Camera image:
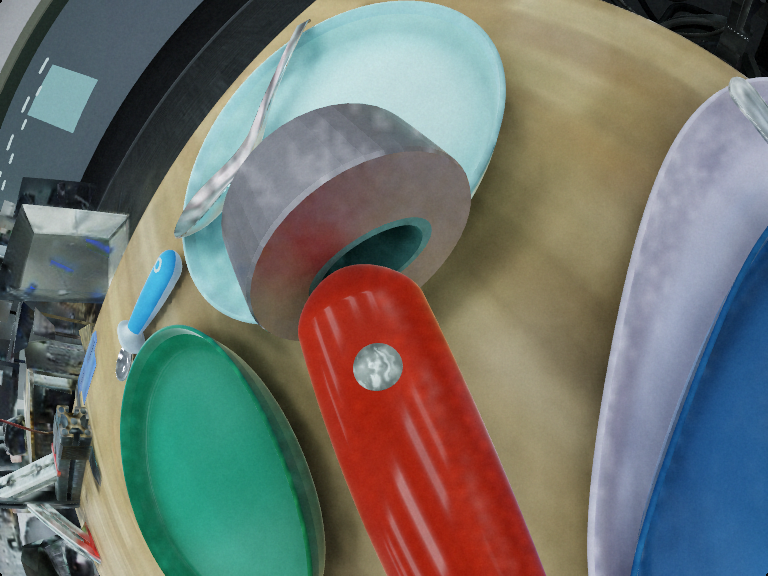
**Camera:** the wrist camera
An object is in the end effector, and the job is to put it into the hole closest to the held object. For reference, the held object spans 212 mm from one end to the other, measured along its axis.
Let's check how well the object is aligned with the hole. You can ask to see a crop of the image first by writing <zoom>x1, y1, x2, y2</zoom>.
<zoom>160, 140, 570, 550</zoom>
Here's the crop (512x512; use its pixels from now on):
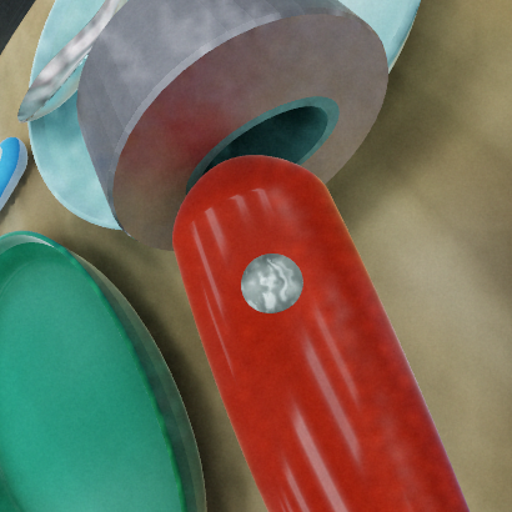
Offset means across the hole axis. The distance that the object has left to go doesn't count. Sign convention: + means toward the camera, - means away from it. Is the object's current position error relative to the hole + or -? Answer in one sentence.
The error is +.
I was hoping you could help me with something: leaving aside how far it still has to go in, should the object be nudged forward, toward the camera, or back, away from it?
back
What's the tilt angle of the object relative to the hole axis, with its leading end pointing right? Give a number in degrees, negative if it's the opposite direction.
11
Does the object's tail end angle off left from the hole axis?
yes
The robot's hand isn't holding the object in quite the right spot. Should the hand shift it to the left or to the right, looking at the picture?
It should shift it to the right.
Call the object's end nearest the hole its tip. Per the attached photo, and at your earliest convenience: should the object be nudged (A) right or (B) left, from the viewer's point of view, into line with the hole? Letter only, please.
A
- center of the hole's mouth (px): [266, 154]
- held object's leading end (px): [229, 162]
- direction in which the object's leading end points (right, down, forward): [-0.35, -0.81, 0.47]
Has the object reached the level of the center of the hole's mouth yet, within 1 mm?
yes
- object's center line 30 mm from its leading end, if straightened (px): [387, 390]
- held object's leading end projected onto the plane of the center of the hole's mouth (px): [227, 160]
